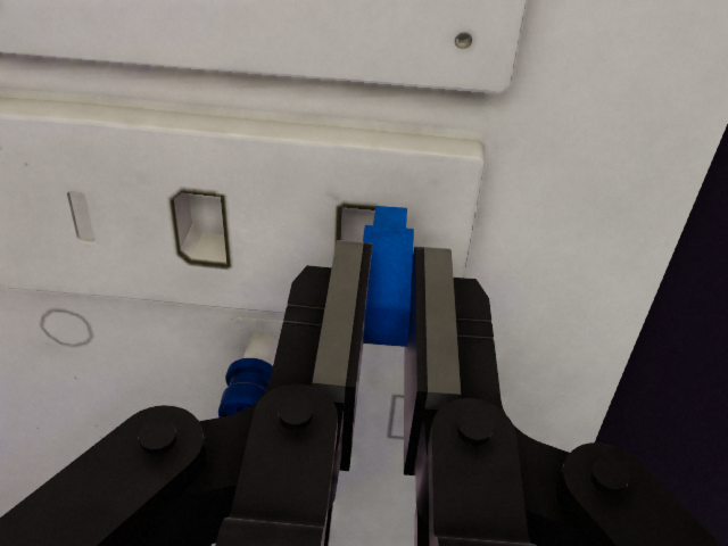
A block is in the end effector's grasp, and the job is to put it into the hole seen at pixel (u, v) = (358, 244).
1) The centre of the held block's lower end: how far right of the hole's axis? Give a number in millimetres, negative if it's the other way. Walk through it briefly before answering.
Leading end at (390, 241), hole at (358, 244)
Gap along the axis ≈ 12.8 mm
Pushed straight in, it lands at (392, 205)
Its miss has a component of 30.3 px right
Scale that way ≈ 4.4 px/mm
Offset = 30.3 / 4.4 = 6.9 mm
Answer: 6.9

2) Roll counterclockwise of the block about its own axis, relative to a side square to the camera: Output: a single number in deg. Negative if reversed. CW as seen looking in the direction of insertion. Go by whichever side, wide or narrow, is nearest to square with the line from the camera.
2

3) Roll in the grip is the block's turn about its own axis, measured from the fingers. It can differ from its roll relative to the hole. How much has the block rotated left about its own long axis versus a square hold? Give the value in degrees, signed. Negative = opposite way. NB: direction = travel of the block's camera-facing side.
3

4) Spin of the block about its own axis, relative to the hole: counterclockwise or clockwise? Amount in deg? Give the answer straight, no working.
Counterclockwise, 3°

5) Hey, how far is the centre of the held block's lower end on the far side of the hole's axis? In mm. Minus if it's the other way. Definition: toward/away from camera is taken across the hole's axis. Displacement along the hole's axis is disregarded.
-12.0

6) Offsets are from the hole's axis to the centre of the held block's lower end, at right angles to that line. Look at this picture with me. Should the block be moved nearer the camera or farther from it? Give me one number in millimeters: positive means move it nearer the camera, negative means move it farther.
-12.0 mm

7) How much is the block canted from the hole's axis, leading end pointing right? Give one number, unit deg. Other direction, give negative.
0
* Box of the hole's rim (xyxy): [338, 207, 379, 279]
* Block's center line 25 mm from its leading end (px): (384, 324)
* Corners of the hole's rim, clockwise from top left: (341, 207), (379, 210), (374, 279), (338, 276)
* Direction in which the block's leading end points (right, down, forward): [0.07, -0.64, 0.76]
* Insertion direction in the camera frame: [0.07, -0.65, 0.76]
